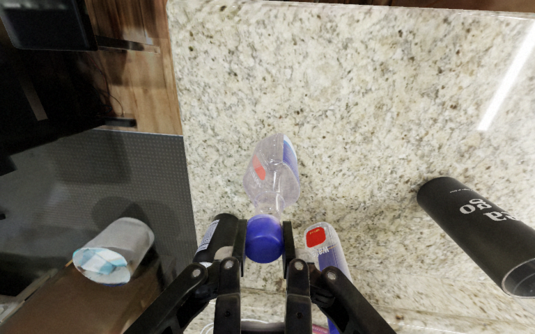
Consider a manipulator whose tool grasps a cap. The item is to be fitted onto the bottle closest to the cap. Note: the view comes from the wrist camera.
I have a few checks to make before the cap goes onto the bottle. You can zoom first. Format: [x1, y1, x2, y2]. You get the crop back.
[210, 180, 310, 280]
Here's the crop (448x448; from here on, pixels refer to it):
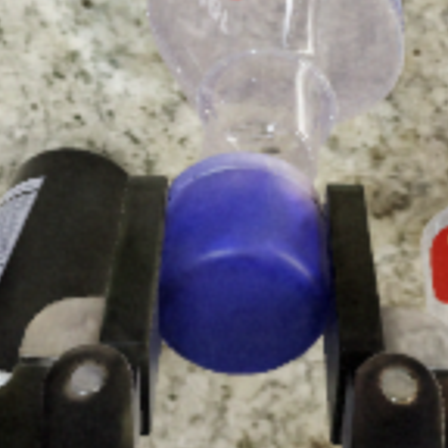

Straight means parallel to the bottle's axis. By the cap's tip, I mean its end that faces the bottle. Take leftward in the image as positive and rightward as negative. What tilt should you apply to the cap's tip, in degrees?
-5°

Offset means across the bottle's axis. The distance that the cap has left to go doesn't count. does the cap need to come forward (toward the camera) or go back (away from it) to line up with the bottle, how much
back, 7 mm

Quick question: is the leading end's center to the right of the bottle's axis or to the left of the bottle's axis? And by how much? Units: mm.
2 mm left

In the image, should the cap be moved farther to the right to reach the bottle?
Yes

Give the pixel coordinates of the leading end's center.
(242, 217)

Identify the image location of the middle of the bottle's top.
(259, 162)

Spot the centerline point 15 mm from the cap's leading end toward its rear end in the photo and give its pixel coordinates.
(240, 279)

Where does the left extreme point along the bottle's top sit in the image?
(199, 154)

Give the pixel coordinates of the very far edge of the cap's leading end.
(234, 279)

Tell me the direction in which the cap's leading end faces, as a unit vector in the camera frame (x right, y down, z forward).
[0.00, -0.42, 0.91]

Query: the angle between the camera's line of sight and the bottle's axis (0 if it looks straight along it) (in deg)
40

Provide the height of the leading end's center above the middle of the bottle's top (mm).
24

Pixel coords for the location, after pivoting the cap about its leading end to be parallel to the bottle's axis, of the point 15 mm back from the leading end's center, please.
(233, 280)

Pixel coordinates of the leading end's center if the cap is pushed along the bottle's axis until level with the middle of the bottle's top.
(253, 137)

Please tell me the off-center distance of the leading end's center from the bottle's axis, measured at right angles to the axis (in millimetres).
7

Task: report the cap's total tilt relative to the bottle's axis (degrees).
5
